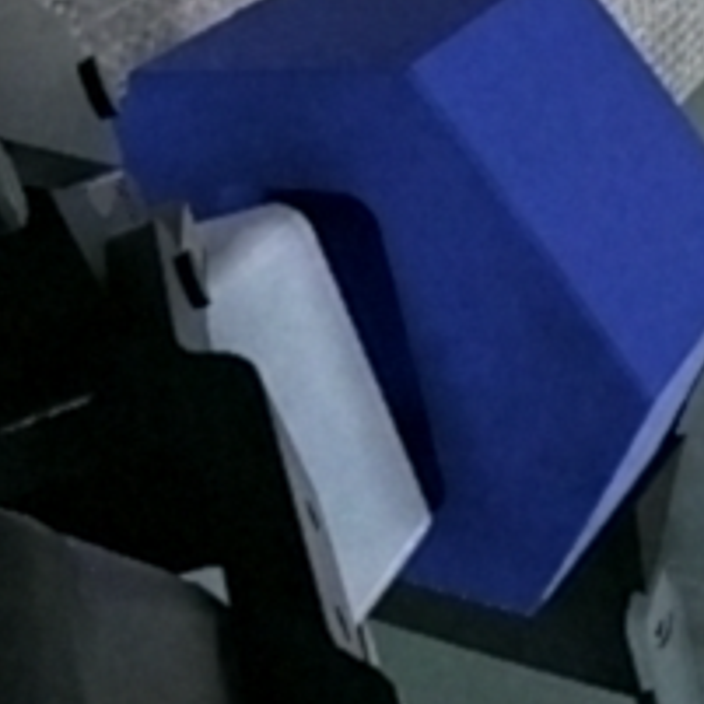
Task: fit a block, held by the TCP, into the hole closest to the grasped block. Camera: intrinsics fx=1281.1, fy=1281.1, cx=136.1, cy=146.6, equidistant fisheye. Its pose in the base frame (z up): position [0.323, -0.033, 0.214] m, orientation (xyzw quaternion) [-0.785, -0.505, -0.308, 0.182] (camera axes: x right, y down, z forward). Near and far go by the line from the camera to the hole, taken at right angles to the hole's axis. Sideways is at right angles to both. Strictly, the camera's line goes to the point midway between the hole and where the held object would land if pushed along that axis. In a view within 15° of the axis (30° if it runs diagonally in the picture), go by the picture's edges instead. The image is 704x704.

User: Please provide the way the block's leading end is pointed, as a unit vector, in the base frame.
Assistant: [0.07, 0.98, -0.17]
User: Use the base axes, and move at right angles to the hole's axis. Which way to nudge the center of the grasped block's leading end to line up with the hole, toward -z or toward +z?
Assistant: -z
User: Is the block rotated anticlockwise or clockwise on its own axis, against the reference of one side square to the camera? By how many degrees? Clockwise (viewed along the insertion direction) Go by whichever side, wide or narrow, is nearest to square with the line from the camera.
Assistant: clockwise, 29°
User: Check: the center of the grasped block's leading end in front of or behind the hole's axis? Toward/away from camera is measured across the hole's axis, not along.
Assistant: in front
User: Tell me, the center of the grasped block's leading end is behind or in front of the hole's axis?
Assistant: in front
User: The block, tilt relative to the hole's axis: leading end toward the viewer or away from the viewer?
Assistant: away
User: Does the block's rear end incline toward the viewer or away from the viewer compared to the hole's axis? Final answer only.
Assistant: toward
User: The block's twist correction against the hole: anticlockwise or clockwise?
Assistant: The twist correction is clockwise.
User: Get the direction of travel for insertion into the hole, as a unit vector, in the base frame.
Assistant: [0.00, 1.00, 0.00]
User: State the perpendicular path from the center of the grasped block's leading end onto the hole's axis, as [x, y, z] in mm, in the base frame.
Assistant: [1.9, 0.0, -1.8]
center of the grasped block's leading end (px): [289, 388]
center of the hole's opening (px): [333, 353]
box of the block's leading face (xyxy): [139, 197, 439, 546]
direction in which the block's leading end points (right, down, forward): [0.57, -0.36, 0.74]
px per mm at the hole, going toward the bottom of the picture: 7.3
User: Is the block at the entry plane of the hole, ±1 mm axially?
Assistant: no
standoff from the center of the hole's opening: 11.4 mm
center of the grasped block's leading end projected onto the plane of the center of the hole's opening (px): [340, 343]
